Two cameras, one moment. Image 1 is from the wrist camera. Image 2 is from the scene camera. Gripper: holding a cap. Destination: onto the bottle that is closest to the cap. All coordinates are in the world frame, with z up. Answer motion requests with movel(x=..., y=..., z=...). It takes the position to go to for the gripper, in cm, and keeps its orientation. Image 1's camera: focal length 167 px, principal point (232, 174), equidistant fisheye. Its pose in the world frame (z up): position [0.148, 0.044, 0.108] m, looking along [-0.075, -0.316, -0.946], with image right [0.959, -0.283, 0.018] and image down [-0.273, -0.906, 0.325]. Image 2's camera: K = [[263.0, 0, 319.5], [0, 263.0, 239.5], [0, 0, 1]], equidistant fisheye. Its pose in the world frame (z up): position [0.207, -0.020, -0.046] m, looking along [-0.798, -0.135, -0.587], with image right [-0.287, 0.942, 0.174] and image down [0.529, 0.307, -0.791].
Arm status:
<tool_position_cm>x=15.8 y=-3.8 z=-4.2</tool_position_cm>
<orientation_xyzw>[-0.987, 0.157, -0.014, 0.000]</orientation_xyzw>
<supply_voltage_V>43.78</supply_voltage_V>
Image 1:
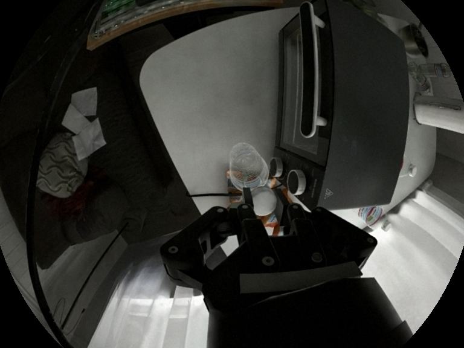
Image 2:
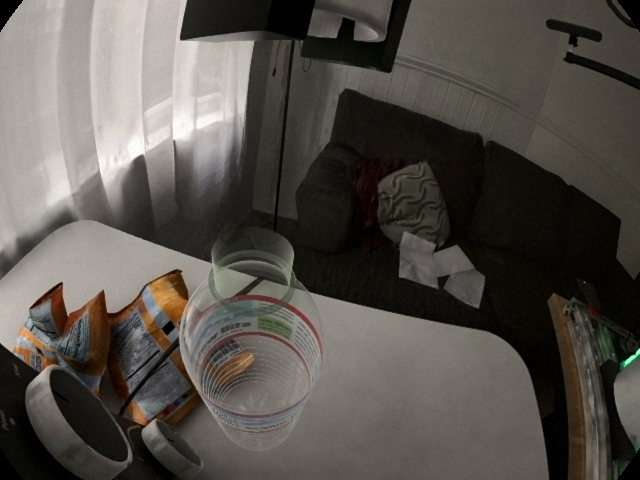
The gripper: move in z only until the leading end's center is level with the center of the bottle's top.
movel(x=15.8, y=-3.8, z=-11.1)
